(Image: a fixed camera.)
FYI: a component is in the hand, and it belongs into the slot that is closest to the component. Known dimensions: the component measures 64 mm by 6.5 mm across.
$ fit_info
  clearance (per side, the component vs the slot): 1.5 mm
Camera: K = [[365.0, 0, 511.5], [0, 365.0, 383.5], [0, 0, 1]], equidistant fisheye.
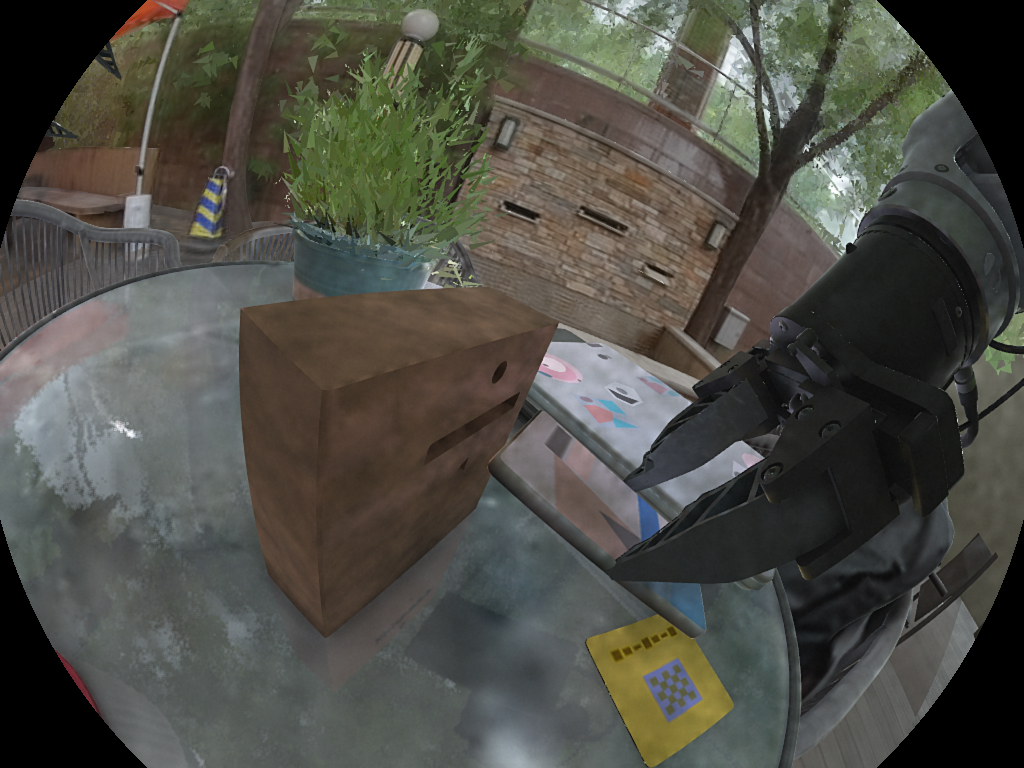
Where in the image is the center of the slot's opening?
(479, 422)
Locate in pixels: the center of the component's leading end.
(517, 432)
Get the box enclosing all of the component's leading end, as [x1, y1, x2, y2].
[483, 407, 541, 467]
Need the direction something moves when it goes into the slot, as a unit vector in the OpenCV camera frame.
[-0.82, -0.49, 0.30]
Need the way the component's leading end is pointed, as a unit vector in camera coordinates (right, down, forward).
[-0.74, -0.67, 0.12]
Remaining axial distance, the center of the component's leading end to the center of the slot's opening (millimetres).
14.2 mm
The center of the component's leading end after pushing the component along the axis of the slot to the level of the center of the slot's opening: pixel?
(488, 413)
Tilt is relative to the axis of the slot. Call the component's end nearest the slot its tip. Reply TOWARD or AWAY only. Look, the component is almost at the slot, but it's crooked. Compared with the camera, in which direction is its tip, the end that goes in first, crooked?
TOWARD
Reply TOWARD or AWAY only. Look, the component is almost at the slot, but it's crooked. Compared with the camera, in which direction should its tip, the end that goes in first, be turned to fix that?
AWAY
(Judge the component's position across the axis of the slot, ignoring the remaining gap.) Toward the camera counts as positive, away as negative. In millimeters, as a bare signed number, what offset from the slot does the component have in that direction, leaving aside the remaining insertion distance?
-3.5
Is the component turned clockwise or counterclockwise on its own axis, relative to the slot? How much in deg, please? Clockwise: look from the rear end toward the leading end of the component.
8° clockwise
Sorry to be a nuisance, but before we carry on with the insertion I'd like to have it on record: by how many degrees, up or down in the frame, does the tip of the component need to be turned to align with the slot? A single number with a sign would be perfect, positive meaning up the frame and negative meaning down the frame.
-10°
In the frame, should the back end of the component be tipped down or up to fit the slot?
up
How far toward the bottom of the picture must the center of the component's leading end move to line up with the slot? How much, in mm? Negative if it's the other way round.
5.1
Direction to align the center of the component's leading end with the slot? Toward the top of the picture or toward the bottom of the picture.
down
